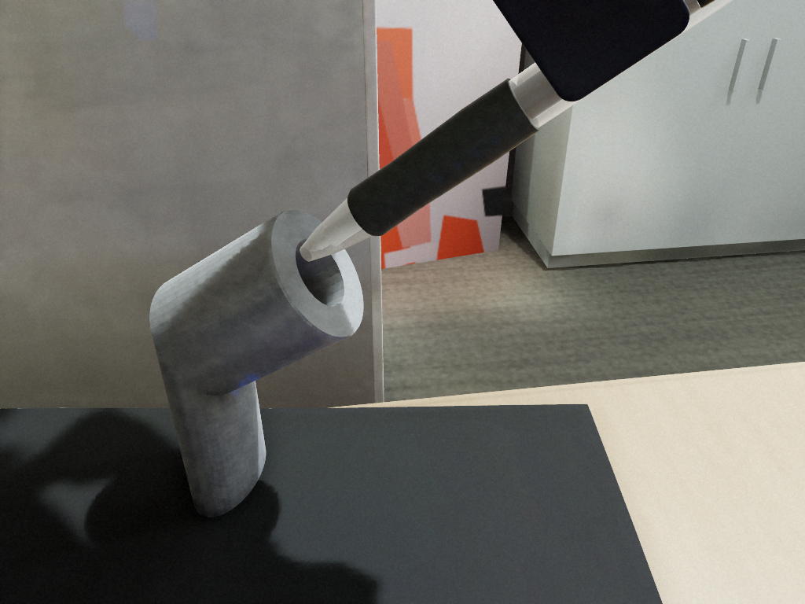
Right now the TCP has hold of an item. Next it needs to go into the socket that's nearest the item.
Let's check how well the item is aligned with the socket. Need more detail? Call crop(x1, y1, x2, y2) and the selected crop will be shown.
crop(200, 180, 450, 430)
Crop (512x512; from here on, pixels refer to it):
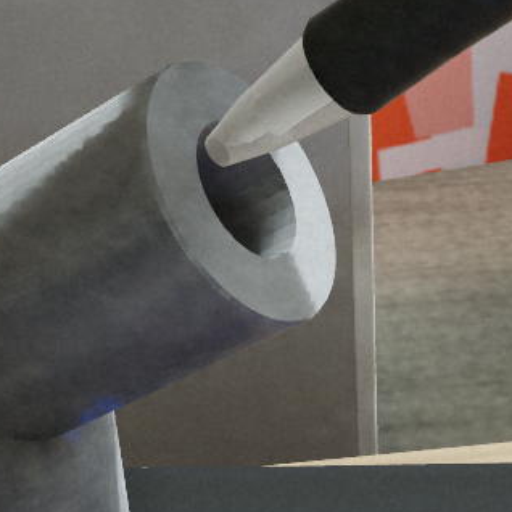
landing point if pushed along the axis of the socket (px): (203, 159)
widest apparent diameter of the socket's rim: 152 px
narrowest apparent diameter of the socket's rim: 78 px
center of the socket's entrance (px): (248, 189)
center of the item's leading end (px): (217, 151)
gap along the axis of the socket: 1.9 mm
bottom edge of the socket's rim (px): (285, 255)
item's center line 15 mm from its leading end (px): (322, 79)
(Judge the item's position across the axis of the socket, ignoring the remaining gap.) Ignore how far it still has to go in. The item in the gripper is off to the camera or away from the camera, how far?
To the camera, 5.0 mm.
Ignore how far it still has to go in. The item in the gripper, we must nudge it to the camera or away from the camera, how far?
Away from the camera, 5.0 mm.
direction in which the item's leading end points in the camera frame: [-0.77, 0.45, 0.45]
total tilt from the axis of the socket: 5°
